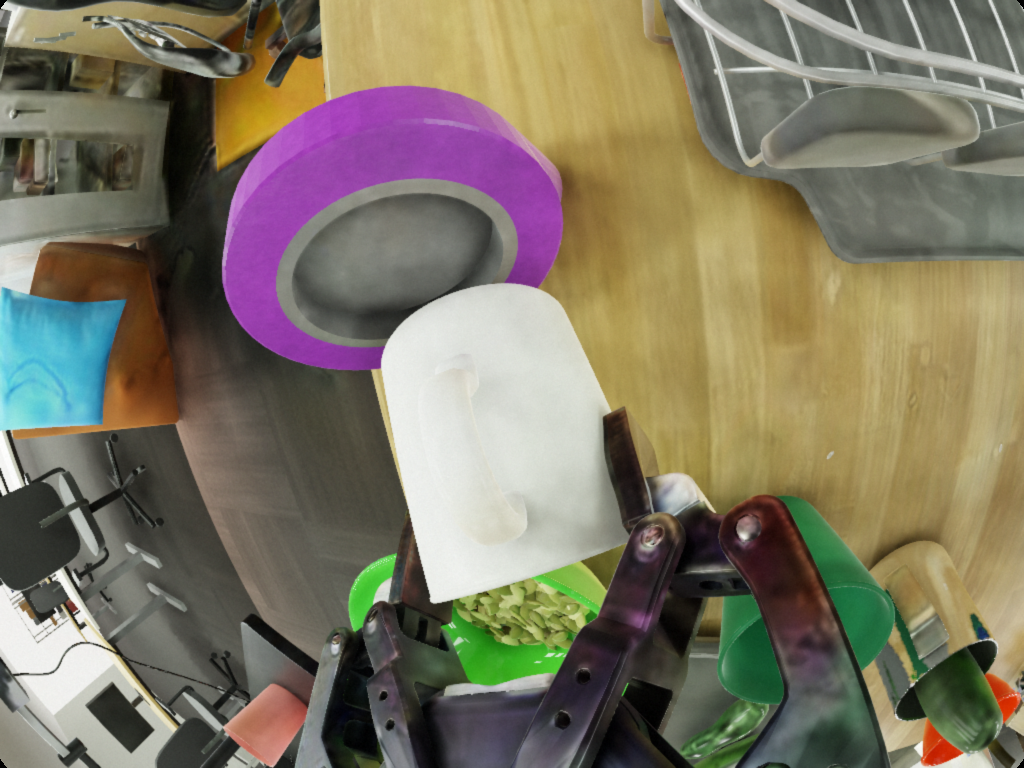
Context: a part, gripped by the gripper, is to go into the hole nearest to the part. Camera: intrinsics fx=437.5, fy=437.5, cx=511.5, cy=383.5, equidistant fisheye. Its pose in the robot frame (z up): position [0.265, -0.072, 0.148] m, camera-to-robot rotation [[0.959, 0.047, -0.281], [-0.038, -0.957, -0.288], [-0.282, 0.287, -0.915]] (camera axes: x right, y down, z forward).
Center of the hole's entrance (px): x=399, y=277
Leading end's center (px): x=471, y=335
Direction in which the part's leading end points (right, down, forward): [-0.30, -0.86, 0.40]
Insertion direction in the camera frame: [-0.32, -0.86, 0.40]
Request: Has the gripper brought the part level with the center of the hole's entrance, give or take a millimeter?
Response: No
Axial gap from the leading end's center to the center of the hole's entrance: 11 mm
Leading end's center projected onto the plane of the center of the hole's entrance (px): x=463, y=311
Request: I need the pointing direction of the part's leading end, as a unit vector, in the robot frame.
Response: [-0.45, 0.72, -0.53]
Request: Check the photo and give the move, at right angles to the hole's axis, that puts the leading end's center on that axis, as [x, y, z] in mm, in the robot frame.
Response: [-9.1, 15.0, 28.5]
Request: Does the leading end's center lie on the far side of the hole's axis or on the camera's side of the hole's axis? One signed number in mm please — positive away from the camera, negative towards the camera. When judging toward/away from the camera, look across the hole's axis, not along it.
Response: 29
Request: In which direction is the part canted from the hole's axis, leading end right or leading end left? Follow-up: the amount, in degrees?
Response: Right, 1 degree
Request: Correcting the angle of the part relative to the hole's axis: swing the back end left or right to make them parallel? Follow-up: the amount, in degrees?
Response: Right, 1 degree
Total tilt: 1 degree
